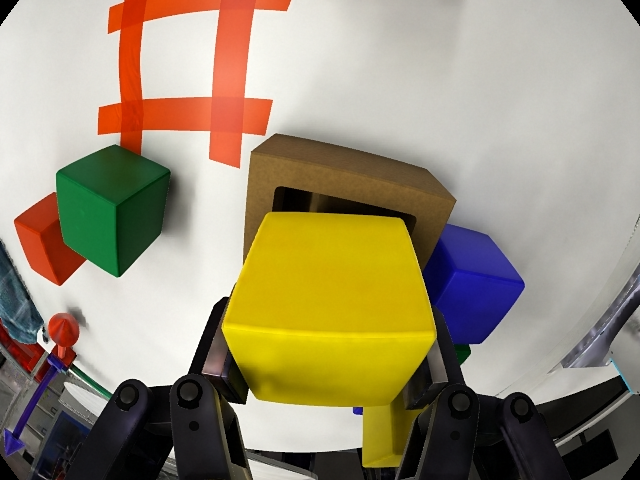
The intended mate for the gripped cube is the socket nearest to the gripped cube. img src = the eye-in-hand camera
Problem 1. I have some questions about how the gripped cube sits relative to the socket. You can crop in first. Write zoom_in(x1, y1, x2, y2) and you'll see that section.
zoom_in(160, 100, 520, 460)
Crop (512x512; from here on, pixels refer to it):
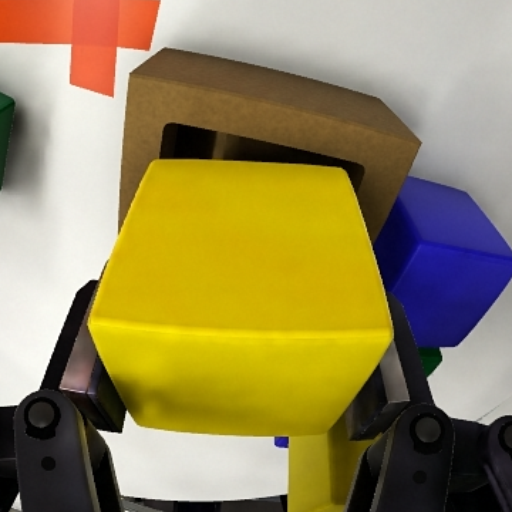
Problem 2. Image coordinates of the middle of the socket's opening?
(246,227)
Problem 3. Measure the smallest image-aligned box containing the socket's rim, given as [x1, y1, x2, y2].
[146, 120, 369, 303]
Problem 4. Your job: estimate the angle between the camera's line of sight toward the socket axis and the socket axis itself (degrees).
36
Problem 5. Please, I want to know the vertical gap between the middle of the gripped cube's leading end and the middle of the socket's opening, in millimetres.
2.7
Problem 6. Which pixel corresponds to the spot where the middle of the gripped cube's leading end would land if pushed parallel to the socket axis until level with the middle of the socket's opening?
(244,228)
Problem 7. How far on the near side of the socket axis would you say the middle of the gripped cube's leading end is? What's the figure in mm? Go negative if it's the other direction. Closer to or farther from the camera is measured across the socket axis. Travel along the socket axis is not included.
-0.6
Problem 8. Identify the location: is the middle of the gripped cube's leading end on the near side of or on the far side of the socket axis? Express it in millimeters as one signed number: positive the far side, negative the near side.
0.6
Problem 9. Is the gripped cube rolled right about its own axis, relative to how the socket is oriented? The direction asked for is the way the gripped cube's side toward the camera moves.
no
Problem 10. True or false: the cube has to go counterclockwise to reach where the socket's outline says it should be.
False.
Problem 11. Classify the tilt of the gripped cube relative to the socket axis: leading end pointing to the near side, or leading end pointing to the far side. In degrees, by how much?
5 degrees to the near side
